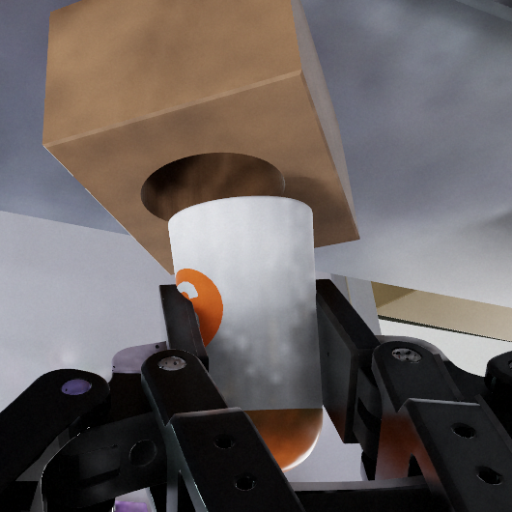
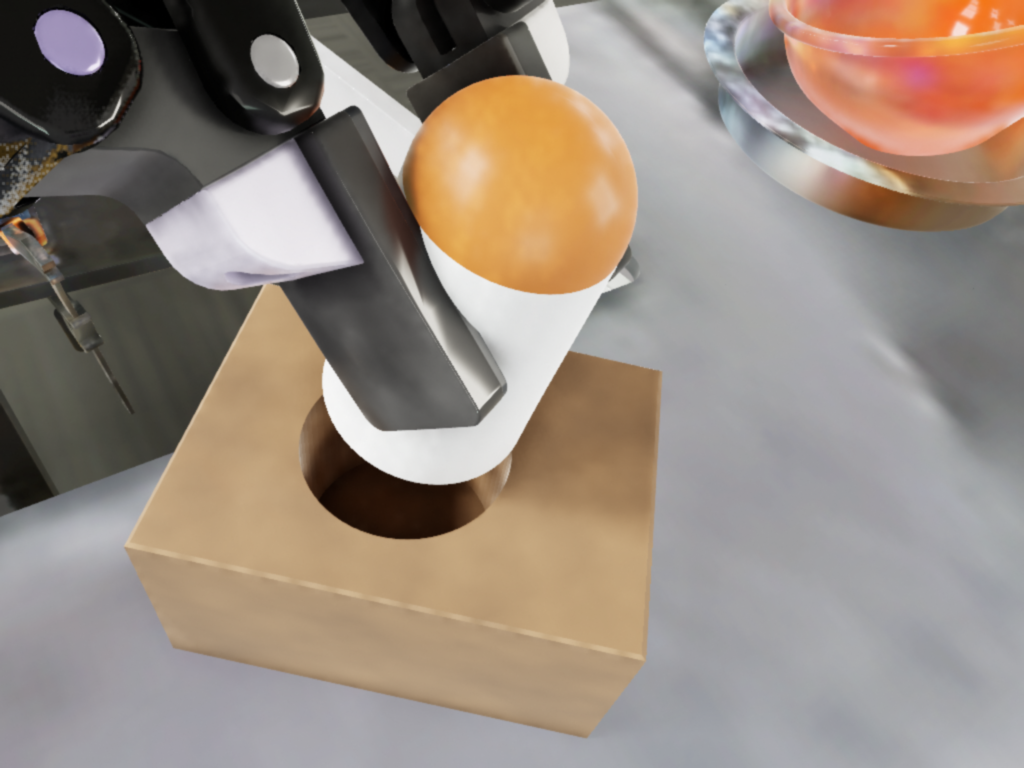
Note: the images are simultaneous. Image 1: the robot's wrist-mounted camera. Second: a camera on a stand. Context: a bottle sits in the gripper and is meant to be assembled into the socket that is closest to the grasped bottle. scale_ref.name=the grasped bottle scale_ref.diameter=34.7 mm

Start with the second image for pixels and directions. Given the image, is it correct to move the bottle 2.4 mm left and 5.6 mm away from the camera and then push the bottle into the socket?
Not yet. That move goes the wrong way. Swing the bottle's rear end 11° left and 5° away from the camera, pivoting on its leading end. Move the bottle 2.4 mm left and 5.6 mm towards the camera. Then guide it straight in.
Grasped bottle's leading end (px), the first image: (238, 217)
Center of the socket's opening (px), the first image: (211, 193)
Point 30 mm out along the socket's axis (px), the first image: (220, 303)
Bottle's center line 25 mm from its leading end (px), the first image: (247, 318)
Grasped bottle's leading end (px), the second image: (426, 392)
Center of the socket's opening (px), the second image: (407, 444)
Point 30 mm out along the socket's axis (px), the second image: (417, 325)
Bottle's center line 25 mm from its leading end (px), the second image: (469, 302)
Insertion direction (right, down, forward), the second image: [-0.14, 0.62, 0.77]
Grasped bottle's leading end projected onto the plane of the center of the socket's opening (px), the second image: (423, 419)
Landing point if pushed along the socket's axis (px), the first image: (236, 190)
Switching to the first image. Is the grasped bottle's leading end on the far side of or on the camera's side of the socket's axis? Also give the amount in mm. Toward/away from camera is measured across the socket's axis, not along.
0.1 mm to the camera's side
